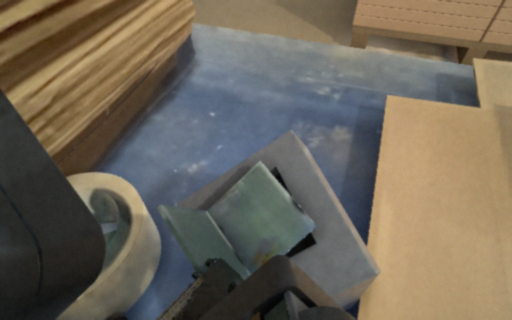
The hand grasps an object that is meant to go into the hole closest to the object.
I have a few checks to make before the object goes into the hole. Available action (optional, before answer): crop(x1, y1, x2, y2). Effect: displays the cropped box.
crop(110, 100, 330, 320)
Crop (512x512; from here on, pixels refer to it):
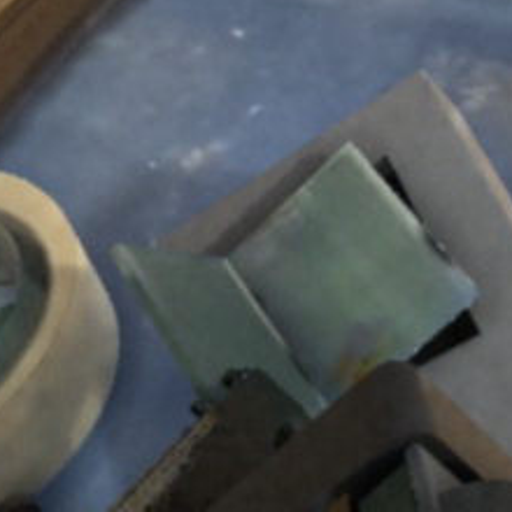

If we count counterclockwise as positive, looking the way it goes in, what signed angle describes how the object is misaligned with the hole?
12°

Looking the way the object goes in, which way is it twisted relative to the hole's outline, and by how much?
Counterclockwise, 12°

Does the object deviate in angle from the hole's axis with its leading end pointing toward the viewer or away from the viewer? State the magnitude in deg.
away, 4°

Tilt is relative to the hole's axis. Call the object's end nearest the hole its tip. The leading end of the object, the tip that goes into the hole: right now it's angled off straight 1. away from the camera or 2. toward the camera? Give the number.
1

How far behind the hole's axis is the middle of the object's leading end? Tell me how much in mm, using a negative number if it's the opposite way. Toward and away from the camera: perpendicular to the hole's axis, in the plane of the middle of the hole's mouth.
0

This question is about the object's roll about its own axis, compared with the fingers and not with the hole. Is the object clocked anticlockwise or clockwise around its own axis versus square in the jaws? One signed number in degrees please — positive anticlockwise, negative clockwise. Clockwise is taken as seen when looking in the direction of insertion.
1

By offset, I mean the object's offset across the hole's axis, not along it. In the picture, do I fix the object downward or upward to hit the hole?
Fix it downward in the picture.
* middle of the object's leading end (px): (343, 278)
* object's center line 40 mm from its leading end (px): (263, 268)
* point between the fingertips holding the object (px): (267, 397)
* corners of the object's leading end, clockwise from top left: (223, 264), (352, 143), (482, 293), (334, 424)
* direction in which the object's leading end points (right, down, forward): [0.35, 0.22, 0.91]
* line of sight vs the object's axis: 21°
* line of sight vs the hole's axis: 24°
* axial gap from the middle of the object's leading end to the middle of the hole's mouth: 5 mm
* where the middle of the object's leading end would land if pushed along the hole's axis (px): (351, 280)
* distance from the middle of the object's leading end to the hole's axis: 1 mm
